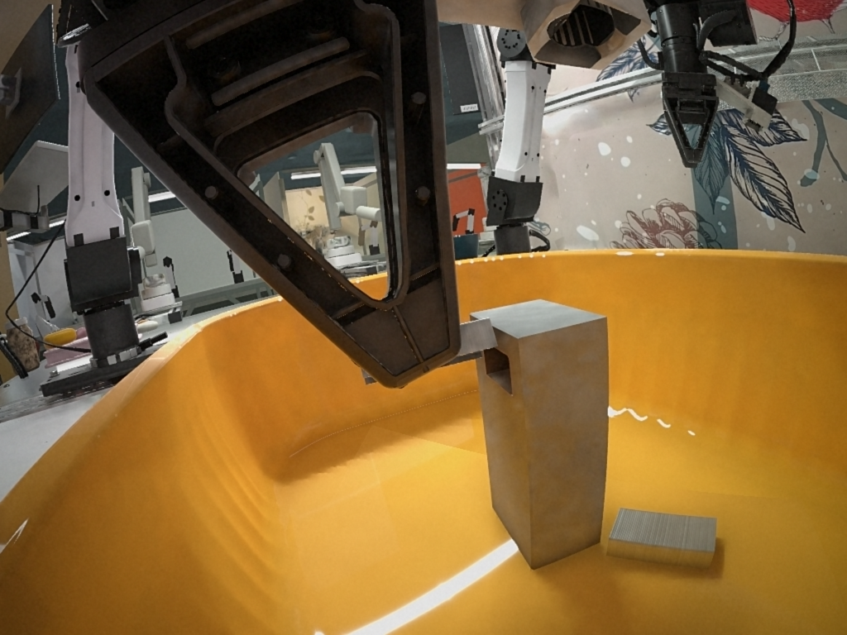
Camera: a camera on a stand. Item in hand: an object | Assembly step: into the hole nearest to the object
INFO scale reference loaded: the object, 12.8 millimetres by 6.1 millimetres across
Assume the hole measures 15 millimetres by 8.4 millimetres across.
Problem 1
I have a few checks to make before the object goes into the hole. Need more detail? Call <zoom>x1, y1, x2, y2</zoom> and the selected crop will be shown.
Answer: <zoom>400, 250, 580, 430</zoom>
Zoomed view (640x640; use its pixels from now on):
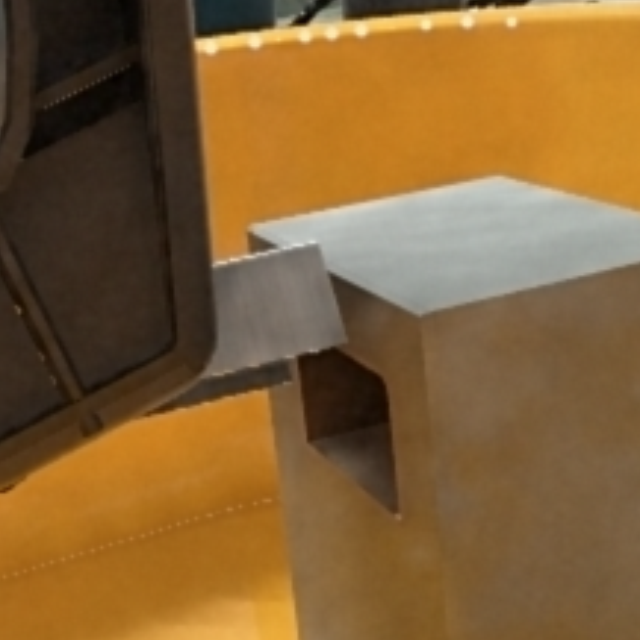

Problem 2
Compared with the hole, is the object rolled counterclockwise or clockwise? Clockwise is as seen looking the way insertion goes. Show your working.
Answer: Across its leading end, its midline runs from [289, 265] to [318, 363]
Matched to the hole, that would run from [296, 265] to [311, 363]
So it's rolled about 25° counterclockwise
=> Counterclockwise

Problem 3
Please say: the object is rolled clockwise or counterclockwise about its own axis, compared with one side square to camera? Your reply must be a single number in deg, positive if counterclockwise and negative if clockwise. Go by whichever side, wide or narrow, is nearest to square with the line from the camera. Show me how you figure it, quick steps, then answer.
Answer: Across its leading end, its midline runs from [289, 265] to [318, 363]
Square to the camera, that would run from [291, 264] to [315, 364]
So it's rolled about 9° counterclockwise
=> 9

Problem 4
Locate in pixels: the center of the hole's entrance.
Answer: [343, 413]

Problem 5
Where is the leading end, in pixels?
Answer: [303, 314]

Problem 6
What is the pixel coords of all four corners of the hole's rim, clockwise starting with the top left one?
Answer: [292, 320], [386, 379], [400, 520], [307, 442]

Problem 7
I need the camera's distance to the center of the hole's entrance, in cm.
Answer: 8.5 cm

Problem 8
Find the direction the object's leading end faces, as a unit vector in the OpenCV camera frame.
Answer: [0.96, -0.21, 0.16]

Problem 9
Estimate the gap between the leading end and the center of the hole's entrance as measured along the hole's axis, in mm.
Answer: 1.2

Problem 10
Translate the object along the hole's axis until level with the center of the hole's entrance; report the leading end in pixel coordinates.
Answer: [323, 310]

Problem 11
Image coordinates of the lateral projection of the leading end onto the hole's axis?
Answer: [323, 418]
